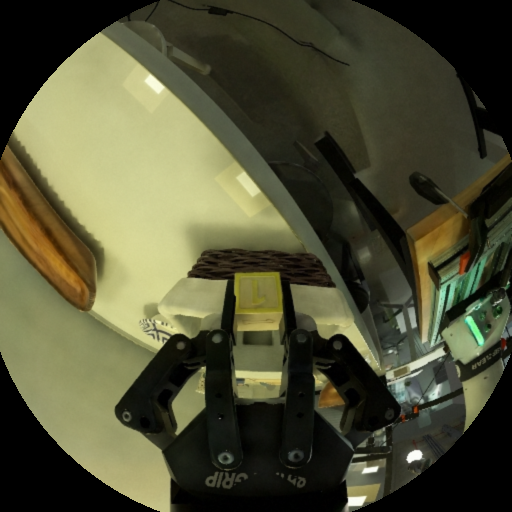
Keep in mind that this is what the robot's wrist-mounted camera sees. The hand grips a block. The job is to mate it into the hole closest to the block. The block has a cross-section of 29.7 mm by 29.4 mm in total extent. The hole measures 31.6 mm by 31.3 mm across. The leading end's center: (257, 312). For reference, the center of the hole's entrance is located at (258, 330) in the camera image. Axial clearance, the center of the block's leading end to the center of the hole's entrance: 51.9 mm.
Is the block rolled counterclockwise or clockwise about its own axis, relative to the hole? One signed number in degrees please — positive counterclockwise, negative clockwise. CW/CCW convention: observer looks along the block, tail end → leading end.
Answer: +4
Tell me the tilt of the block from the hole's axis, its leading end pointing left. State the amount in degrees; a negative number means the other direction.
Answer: 0
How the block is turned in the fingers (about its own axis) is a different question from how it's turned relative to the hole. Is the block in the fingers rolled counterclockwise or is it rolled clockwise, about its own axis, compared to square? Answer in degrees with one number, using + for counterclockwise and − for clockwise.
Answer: +2
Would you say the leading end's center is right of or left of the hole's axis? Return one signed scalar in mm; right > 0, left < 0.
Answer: -2.1
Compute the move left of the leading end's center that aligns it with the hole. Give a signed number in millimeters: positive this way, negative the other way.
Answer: -2.1
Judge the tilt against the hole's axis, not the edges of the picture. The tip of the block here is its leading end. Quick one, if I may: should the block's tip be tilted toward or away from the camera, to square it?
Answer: Toward
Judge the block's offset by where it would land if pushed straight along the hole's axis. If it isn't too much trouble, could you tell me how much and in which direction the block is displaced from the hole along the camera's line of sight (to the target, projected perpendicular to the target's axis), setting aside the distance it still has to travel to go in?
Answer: 8.9 mm toward the camera
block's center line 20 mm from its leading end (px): (257, 299)
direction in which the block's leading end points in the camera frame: [-0.01, 0.67, 0.74]
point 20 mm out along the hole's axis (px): (259, 321)
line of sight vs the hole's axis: 25 degrees
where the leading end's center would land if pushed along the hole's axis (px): (255, 338)
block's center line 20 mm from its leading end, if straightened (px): (258, 297)
